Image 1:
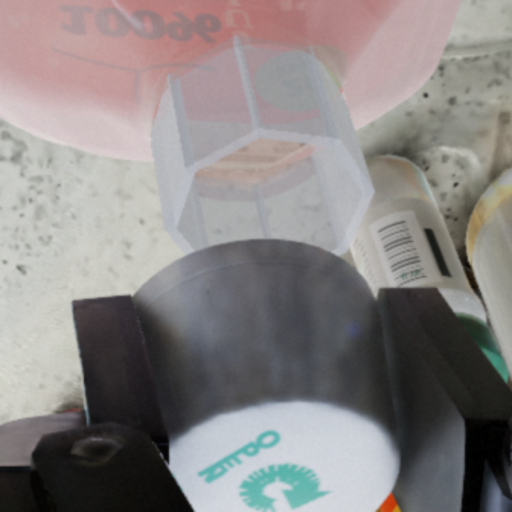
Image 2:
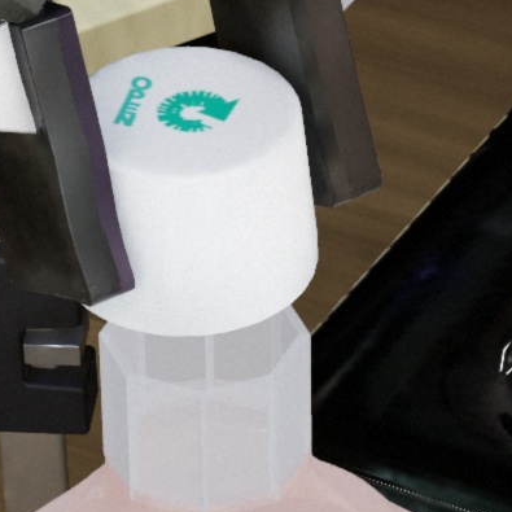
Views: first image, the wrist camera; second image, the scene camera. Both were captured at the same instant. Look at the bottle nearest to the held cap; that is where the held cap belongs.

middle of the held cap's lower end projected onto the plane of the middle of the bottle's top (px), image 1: (226, 242)
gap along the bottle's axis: 17.2 mm
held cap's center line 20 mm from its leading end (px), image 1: (268, 460)
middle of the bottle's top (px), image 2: (204, 334)
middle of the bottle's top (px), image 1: (268, 211)
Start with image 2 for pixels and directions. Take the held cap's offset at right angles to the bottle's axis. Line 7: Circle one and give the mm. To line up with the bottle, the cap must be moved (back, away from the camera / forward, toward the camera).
Back, away from the camera, 7.1 mm
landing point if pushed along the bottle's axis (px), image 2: (191, 367)
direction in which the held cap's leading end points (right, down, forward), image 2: [0.06, 0.79, 0.61]
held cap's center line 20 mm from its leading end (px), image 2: (184, 131)
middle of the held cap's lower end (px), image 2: (188, 259)
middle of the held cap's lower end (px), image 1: (245, 335)
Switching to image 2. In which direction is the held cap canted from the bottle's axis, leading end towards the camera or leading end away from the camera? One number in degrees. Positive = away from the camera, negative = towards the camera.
0.7
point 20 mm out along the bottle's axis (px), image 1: (294, 319)
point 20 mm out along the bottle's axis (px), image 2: (200, 209)
